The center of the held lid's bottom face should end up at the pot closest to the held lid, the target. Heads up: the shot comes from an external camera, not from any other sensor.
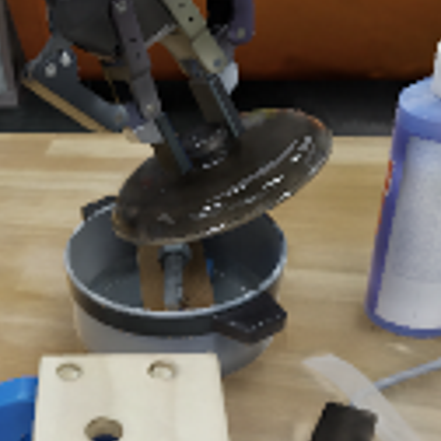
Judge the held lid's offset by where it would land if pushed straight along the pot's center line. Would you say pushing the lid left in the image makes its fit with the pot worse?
No

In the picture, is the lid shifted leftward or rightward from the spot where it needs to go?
It's shifted rightward.

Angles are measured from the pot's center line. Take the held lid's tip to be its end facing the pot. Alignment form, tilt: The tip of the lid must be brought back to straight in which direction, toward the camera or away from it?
The tip must be brought back 5° away from the camera.

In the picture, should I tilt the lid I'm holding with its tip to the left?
Yes

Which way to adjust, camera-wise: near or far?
Near.

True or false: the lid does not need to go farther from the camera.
True

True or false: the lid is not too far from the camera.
False
